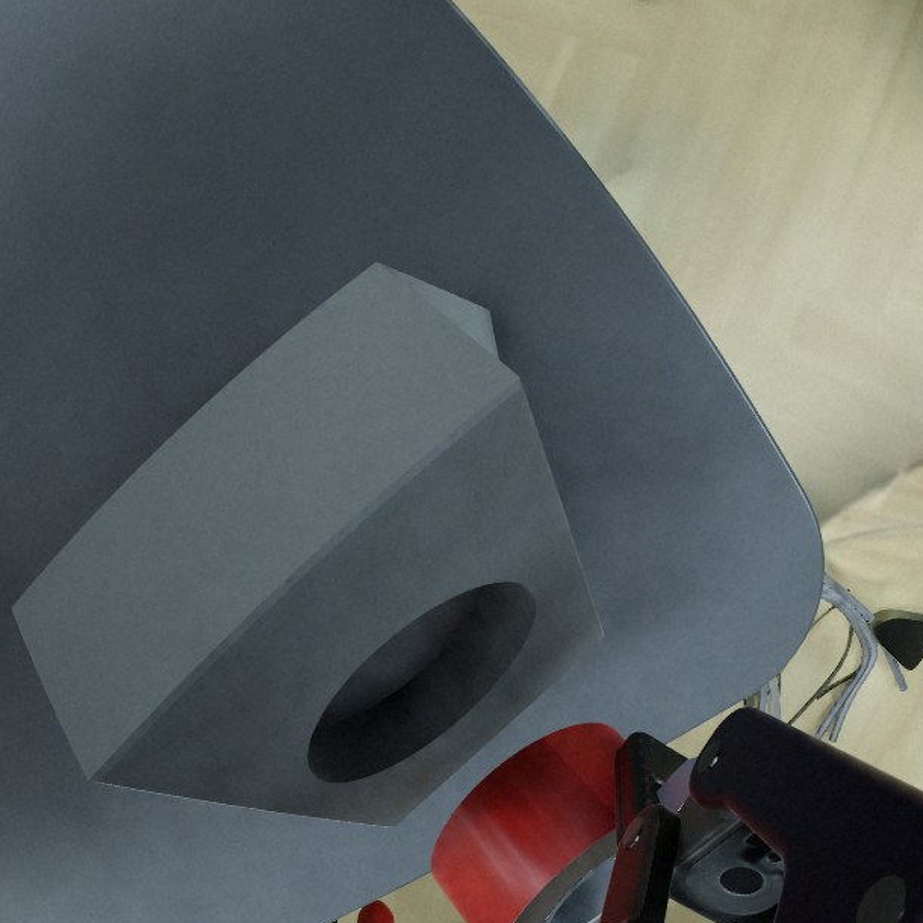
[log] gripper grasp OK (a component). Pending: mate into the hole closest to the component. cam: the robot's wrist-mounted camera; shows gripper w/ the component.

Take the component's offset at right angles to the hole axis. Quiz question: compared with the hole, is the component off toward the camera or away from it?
Away from it
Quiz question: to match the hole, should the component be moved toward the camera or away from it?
Toward it
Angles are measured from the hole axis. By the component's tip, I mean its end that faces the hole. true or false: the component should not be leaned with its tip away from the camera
true
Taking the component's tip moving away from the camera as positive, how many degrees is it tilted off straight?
15°
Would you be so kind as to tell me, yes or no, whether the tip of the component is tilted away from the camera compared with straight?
Yes
